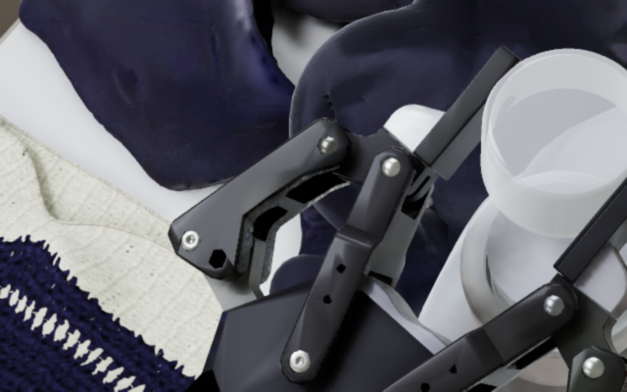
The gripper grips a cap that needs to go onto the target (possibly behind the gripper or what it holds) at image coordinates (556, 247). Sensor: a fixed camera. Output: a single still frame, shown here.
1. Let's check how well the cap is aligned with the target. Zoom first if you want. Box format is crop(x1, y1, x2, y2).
crop(267, 20, 627, 380)
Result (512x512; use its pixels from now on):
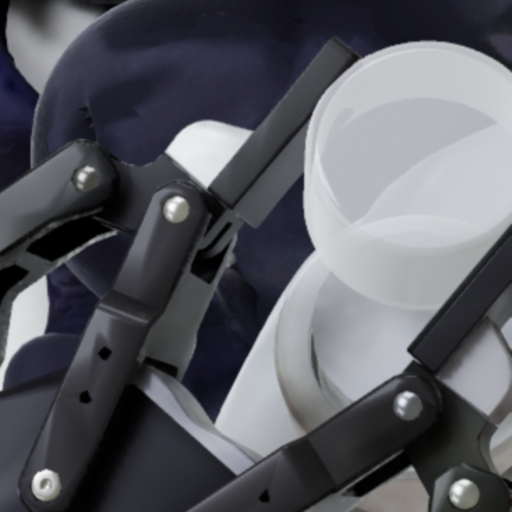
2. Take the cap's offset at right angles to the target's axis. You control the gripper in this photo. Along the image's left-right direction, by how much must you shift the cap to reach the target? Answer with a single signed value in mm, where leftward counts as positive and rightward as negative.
+5.3 mm
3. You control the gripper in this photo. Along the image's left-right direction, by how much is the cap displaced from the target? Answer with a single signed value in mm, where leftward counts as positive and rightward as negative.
-5.3 mm
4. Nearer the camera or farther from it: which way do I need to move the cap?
Nearer the camera.
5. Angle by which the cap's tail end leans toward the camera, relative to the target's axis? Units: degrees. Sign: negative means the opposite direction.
1
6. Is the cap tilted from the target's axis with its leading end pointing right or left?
left
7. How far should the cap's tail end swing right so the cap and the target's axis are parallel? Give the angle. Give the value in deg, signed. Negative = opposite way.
-4
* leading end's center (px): (422, 199)
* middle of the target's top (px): (411, 322)
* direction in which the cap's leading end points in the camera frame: [0.14, 0.36, 0.92]
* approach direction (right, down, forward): [0.20, 0.38, 0.90]
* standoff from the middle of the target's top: 20.6 mm
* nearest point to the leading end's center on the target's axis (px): (406, 286)
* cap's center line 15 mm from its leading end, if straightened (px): (419, 167)
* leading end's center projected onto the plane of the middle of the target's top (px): (427, 239)
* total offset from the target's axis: 18.3 mm
